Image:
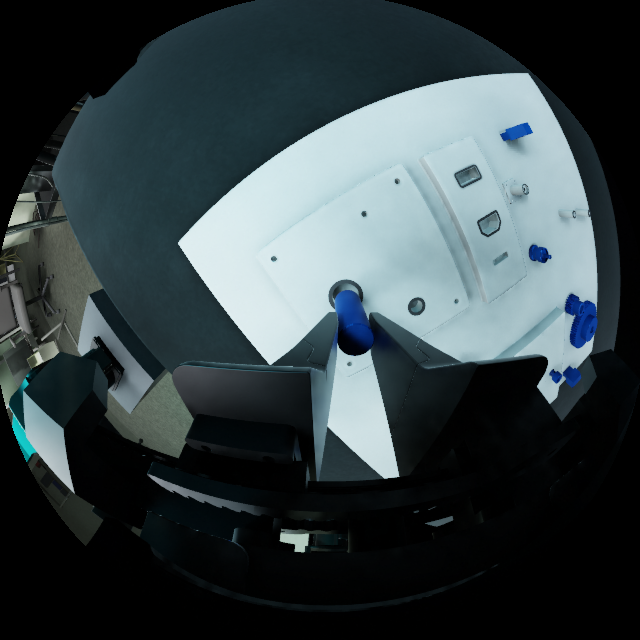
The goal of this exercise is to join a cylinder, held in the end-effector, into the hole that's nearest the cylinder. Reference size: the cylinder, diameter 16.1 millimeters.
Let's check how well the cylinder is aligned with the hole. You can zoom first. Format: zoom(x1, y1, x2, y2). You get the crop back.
zoom(290, 230, 390, 330)
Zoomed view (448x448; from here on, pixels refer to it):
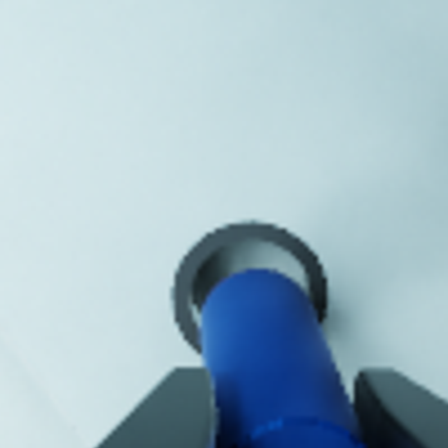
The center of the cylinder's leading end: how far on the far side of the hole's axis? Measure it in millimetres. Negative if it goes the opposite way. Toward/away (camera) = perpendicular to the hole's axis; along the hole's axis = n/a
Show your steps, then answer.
Leading end at (257, 322), hole at (250, 298)
Gap along the axis ≈ 3.4 mm
Pushed straight in, it lands at (255, 315)
Its miss has a component of 17.9 px to the far side
Scale that way ≈ 6.7 px/mm
Offset = 17.9 / 6.7 = 2.7 mm
Answer: 2.7
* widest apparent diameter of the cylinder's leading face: 115 px
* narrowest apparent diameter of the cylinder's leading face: 108 px
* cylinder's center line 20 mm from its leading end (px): (270, 377)
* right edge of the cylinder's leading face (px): (313, 310)
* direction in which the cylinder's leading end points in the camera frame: [0.04, -0.41, 0.91]
